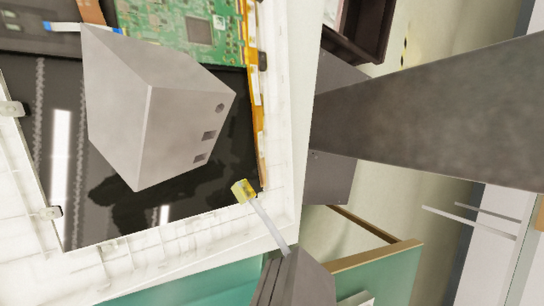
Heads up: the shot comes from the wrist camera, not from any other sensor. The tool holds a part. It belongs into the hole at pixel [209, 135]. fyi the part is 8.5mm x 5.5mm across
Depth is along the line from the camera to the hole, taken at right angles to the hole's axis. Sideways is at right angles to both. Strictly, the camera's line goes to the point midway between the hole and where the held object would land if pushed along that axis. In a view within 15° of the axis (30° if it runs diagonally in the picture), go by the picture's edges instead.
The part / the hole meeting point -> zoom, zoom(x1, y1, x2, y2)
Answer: zoom(160, 100, 310, 250)
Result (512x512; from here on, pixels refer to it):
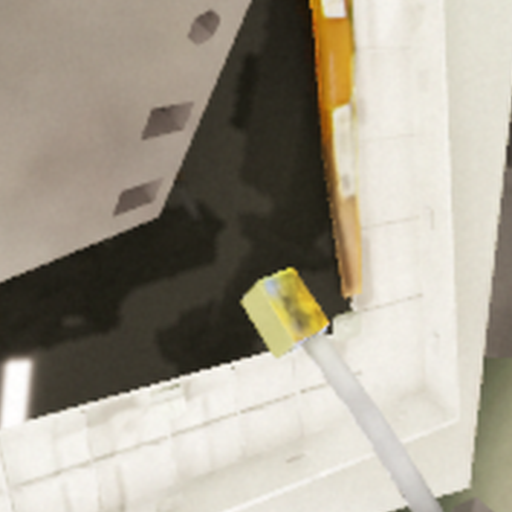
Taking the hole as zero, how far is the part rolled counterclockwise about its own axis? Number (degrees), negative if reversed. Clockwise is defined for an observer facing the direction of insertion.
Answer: -1
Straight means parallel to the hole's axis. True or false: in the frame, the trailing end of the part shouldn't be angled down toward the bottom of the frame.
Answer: True
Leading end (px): (267, 282)
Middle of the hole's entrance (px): (168, 120)
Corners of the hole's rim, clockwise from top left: (151, 109), (195, 100), (183, 130), (139, 140)
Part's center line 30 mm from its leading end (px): (370, 448)
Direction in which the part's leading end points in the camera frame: [-0.57, -0.78, 0.25]
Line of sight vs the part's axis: 77°
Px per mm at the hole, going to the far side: 3.1
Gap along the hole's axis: 32 mm
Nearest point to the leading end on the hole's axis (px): (301, 241)
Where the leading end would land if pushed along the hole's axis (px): (136, 157)
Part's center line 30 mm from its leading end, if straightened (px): (405, 413)
